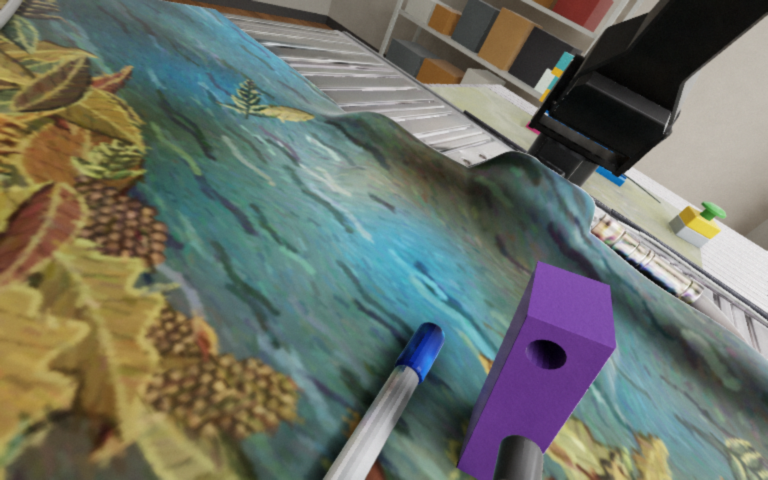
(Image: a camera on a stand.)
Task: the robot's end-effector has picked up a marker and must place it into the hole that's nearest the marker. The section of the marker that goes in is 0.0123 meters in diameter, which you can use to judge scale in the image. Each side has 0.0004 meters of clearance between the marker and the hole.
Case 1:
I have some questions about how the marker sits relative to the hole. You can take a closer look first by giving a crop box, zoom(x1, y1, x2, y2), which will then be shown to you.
zoom(420, 300, 600, 480)
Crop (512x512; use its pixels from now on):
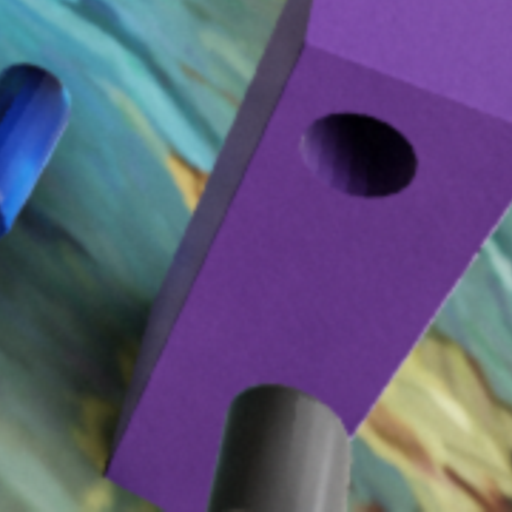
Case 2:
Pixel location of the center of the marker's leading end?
x=290, y=416
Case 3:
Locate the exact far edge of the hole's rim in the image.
x=351, y=195
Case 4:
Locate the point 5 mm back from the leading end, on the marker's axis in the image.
x=283, y=459
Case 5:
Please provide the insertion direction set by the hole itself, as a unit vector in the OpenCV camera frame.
[0.42, -0.44, 0.79]
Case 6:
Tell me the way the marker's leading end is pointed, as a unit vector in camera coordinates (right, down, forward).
[0.42, -0.42, 0.80]
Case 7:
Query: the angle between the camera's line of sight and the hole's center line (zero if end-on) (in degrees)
42
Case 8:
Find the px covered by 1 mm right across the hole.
9.0
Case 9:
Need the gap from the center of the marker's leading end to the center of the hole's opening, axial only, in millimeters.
32
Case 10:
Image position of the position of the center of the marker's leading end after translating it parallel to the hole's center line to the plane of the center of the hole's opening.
x=323, y=192
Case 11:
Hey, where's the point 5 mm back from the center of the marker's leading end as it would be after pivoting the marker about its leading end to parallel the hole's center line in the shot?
x=283, y=460
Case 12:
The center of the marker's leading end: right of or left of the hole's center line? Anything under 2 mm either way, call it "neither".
Left
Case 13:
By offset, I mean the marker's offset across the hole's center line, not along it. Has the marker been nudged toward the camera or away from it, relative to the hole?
Away from it
